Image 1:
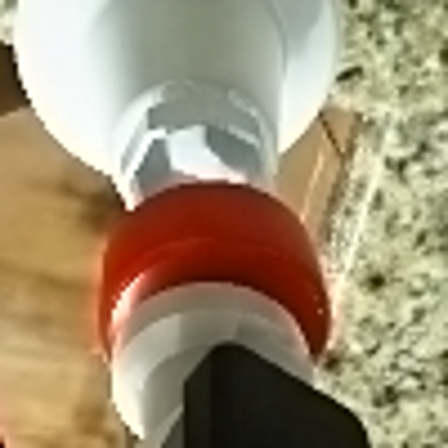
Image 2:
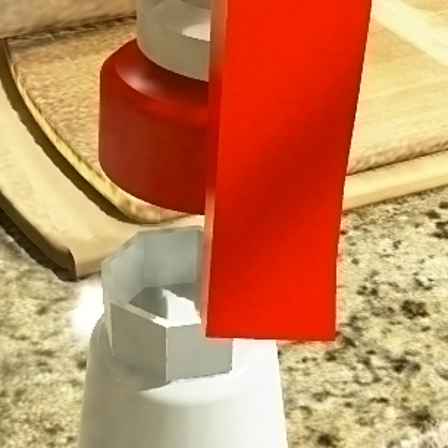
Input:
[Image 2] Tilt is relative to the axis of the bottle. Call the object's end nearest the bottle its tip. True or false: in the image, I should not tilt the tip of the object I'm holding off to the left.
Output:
True
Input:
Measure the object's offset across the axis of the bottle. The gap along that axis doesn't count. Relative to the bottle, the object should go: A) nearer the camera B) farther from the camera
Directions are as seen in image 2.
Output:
A
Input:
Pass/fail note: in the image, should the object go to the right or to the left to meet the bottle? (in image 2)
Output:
To the left
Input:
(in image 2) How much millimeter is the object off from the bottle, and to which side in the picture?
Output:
3.4 mm to the right
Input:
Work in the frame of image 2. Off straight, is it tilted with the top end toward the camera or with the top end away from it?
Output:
Top away
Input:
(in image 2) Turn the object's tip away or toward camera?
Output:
away
